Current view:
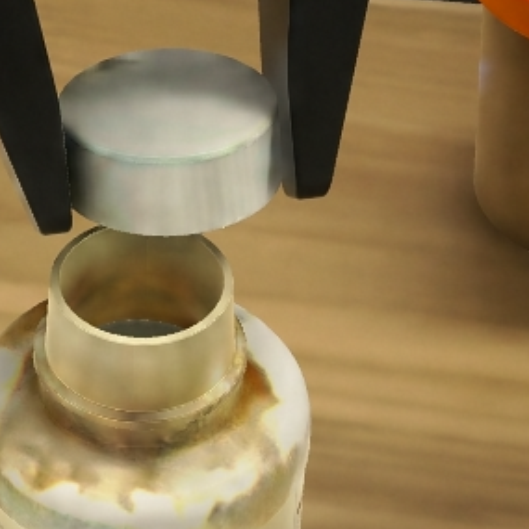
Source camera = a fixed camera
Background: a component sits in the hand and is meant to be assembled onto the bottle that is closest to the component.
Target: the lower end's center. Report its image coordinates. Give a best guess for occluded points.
(168,177)
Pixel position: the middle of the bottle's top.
(141,279)
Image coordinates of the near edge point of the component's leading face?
(166,240)
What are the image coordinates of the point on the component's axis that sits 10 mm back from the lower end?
(167,106)
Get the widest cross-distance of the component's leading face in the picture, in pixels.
227 px
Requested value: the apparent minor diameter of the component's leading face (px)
121 px
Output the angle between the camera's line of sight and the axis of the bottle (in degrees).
46°
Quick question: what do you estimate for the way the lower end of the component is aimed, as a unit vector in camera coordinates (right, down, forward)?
[0.07, 0.83, 0.55]
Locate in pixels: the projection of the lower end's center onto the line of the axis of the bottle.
(142,256)
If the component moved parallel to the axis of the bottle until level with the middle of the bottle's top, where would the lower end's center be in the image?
(168,199)
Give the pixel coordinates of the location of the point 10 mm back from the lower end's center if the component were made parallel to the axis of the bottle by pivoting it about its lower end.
(170,114)
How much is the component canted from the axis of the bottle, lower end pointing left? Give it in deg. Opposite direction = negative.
-3
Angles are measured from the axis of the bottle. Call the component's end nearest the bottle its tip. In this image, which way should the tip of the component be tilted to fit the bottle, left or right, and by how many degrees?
Left, 3 degrees
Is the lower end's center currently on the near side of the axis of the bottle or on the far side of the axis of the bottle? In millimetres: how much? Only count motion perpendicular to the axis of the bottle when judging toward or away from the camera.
Far side, 14.1 mm
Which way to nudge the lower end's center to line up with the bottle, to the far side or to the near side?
Near side
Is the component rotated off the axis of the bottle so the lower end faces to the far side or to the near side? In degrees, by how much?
Near side, 9°
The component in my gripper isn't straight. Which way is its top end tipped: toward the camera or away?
Away from the camera.
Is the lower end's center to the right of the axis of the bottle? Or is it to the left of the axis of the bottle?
Right
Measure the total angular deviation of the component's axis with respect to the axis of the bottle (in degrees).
10°
